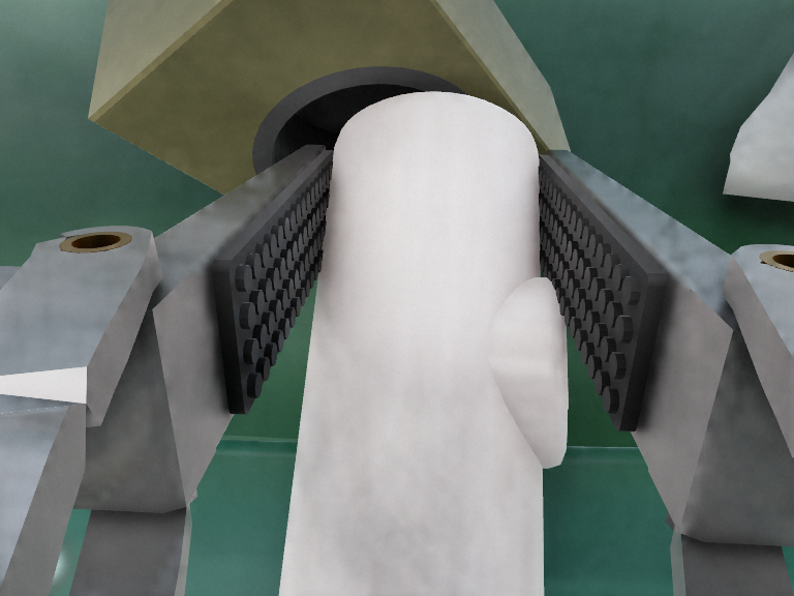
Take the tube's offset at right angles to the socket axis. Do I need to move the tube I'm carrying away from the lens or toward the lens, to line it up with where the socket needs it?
I need to move it away from the lens.

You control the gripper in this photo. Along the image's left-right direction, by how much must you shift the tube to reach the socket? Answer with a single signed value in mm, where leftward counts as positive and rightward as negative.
+15 mm

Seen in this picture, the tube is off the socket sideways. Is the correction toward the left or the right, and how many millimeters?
Toward the left, 15 mm

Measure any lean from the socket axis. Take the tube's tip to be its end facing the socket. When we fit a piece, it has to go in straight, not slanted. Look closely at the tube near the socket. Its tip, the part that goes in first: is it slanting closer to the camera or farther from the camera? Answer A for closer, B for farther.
A

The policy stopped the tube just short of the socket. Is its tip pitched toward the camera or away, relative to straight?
Its tip is pitched toward the camera.

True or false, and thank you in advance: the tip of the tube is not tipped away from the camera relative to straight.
True

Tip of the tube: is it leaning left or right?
Right.

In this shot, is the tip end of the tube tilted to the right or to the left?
It's tilted to the right.
